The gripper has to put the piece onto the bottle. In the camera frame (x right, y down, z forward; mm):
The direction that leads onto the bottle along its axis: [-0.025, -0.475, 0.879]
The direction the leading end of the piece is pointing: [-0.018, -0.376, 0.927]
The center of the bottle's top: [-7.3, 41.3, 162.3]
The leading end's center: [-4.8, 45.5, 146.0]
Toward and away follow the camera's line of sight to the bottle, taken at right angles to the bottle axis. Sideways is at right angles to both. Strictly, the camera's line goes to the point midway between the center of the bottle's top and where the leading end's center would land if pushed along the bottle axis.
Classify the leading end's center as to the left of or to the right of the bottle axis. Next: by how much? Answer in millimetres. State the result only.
right, 2 mm

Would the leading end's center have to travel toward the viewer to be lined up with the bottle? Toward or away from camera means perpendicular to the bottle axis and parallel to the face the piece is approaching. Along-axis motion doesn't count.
no

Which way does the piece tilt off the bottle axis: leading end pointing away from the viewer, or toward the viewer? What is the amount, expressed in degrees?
away, 6 deg

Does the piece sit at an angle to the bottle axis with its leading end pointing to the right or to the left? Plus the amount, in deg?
right, 1 deg
